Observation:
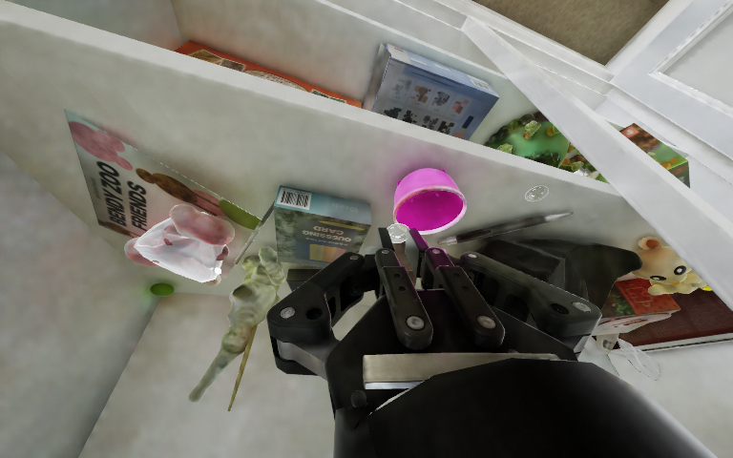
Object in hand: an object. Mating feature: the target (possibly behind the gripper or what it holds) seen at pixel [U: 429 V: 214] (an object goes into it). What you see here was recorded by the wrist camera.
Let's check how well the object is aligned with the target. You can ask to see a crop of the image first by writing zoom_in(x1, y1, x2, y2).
zoom_in(290, 140, 530, 380)
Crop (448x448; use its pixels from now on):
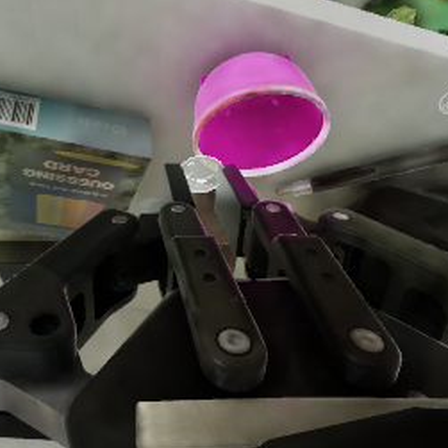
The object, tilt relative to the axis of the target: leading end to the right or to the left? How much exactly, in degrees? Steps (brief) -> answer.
Leading end at [199, 169]
10 mm back along its center line: [202, 187]
If it were straight, that would be at [202, 189]
The difference has a component of 0.9 px to the right
At about 2.53 px/mm, that's 0.9 / 2.53 = 0.4 mm
Its tail end leans asin(0.4 / 10) = 2° that way, so its leading end points to the left
Answer: 2 deg left
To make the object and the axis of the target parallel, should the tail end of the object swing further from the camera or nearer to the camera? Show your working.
Leading end at [199, 169]
10 mm back along its center line: [202, 187]
If it were straight, that would be at [202, 189]
The difference has a component of 1.6 px nearer to the camera
At about 1.36 px/mm, that's 1.6 / 1.36 = 1.2 mm
Its tail end leans asin(1.2 / 10) = 7° that way, so its leading end points further from the camera
Answer: Further
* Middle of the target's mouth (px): [260, 139]
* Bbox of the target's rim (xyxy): [197, 94, 325, 175]
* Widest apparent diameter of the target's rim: 130 px
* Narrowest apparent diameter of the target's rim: 76 px
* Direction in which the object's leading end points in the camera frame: [-0.03, -0.73, 0.68]
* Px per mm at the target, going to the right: 2.4
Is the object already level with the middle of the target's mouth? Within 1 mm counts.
No
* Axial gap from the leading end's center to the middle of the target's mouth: 14.8 mm
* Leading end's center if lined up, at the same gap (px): [267, 167]
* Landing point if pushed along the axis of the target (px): [196, 141]
